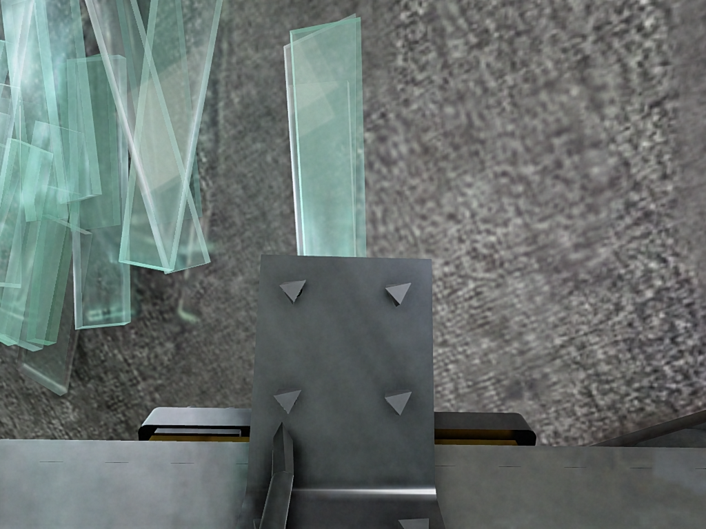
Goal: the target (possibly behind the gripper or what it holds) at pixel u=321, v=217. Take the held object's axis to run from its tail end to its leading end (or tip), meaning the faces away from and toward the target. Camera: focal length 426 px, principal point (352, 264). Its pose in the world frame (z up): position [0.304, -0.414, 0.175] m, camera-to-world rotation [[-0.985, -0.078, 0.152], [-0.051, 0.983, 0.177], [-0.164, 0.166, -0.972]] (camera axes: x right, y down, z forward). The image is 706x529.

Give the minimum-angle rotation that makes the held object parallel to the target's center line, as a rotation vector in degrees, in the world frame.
[-2, 0, 0]
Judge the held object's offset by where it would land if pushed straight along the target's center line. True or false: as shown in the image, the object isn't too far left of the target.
True
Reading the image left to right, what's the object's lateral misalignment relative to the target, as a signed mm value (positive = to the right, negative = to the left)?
+8 mm
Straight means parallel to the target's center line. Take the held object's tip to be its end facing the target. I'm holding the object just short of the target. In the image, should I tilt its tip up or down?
Up
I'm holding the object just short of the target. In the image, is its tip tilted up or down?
Down
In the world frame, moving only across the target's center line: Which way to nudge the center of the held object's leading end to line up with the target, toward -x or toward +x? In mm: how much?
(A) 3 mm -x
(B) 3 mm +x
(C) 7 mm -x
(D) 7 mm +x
D
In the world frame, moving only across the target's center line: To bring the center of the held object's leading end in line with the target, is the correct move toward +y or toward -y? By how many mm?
+y, 6 mm
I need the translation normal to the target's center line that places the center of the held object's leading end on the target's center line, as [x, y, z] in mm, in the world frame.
[7.3, 5.6, 0.0]
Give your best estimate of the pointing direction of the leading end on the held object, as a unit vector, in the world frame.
[0.00, 0.04, -1.00]
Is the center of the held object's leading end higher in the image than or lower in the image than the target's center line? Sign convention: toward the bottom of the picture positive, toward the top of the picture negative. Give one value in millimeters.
-5
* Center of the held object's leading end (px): (335, 204)
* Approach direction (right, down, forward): [0.16, -0.17, 0.97]
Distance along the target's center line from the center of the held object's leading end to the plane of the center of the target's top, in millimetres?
Hard to tell from nearly end-on: probably 3 to 21 mm. A look from the side would settle it.
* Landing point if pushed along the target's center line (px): (340, 204)
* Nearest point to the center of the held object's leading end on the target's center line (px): (315, 218)
